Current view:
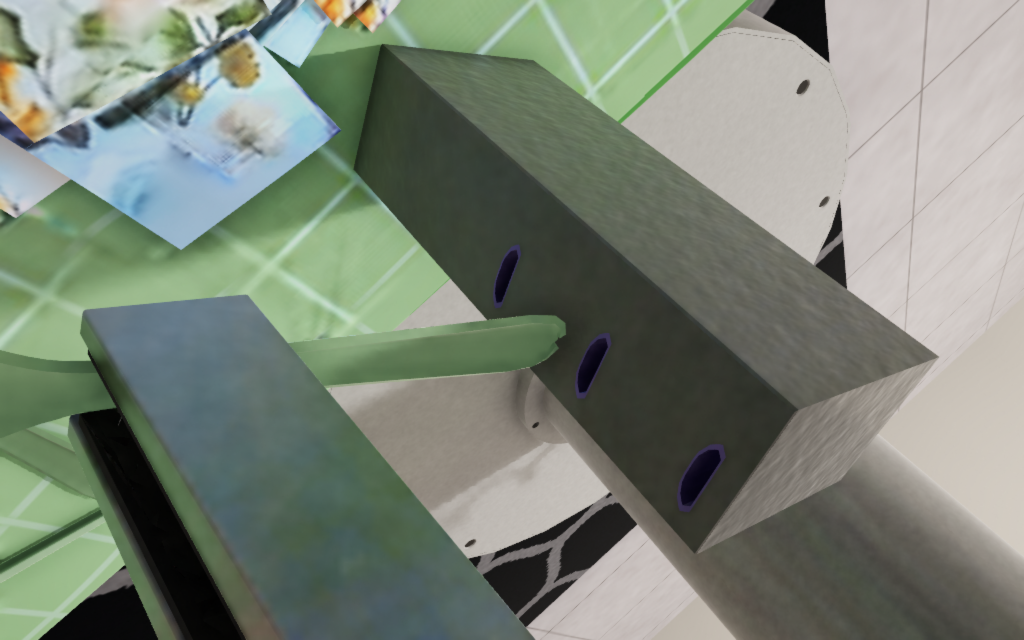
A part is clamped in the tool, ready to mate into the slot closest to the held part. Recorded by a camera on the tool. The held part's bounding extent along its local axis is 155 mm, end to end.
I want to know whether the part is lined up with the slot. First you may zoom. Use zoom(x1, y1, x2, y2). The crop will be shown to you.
zoom(380, 140, 760, 520)
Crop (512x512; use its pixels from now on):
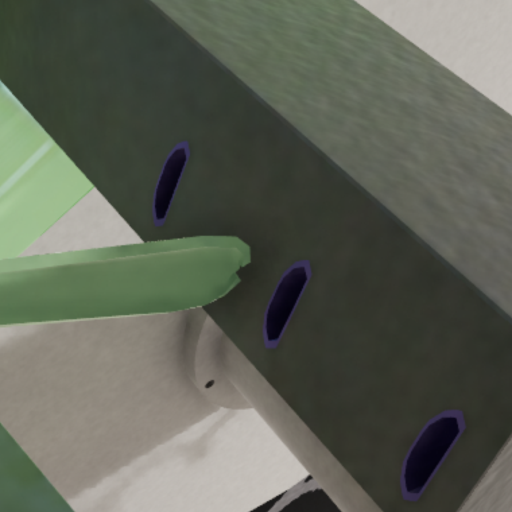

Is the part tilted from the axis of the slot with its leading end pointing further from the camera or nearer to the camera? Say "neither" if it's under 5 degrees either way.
neither

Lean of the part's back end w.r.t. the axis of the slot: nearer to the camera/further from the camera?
nearer

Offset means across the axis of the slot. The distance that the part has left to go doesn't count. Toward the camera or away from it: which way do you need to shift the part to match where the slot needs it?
Away

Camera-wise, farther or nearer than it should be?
Nearer

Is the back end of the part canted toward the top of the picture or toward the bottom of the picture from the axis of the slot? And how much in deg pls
up, 4 degrees

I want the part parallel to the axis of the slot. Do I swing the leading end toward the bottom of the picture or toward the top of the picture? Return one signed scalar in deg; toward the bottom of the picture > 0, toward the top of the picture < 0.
-4

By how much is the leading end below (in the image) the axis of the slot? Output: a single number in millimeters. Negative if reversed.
-7.1

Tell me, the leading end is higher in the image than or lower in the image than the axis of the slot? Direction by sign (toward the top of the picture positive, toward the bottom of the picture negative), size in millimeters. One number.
7.1

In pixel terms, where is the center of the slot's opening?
[283, 302]

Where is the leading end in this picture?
[241, 267]

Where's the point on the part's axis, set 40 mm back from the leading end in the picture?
[33, 288]

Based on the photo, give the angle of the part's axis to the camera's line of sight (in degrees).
45 degrees

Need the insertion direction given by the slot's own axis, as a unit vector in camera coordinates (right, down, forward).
[0.77, -0.13, 0.62]

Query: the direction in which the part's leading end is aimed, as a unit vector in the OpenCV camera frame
[0.75, -0.06, 0.66]

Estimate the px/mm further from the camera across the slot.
4.1

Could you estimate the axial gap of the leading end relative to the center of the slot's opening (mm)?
9.0 mm

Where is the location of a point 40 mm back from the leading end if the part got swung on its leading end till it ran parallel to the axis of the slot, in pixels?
[28, 308]

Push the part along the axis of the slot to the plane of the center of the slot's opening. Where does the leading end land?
[280, 259]

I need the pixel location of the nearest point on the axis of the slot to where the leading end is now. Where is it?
[244, 311]
